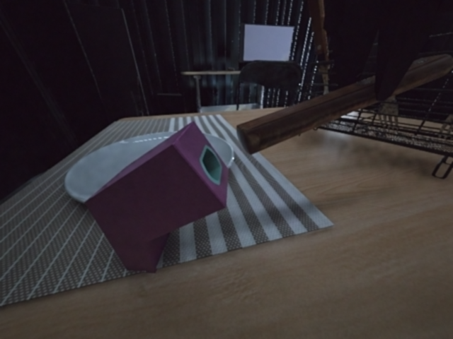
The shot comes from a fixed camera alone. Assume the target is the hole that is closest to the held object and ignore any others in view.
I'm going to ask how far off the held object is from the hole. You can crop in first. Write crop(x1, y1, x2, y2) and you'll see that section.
crop(150, 0, 410, 260)
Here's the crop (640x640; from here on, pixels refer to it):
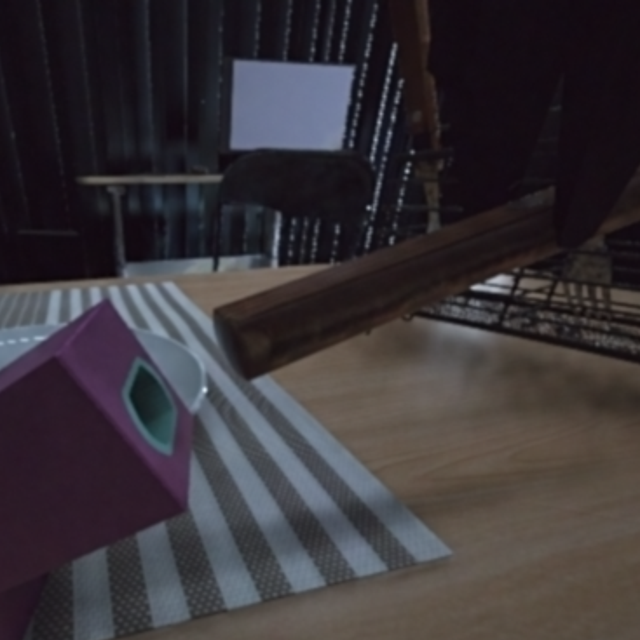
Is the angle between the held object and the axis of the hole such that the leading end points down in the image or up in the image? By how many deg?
9° up
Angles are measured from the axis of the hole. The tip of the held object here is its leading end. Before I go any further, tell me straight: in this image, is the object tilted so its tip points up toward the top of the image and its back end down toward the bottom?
Yes
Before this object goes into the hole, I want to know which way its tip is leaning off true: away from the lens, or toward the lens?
Toward the lens
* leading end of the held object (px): (220, 347)
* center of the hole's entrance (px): (153, 403)
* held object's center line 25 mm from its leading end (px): (341, 301)
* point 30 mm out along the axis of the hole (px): (286, 329)
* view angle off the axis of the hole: 69°
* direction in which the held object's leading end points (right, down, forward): [-0.94, 0.35, -0.01]
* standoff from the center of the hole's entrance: 17.7 mm
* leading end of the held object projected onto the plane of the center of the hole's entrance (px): (145, 389)
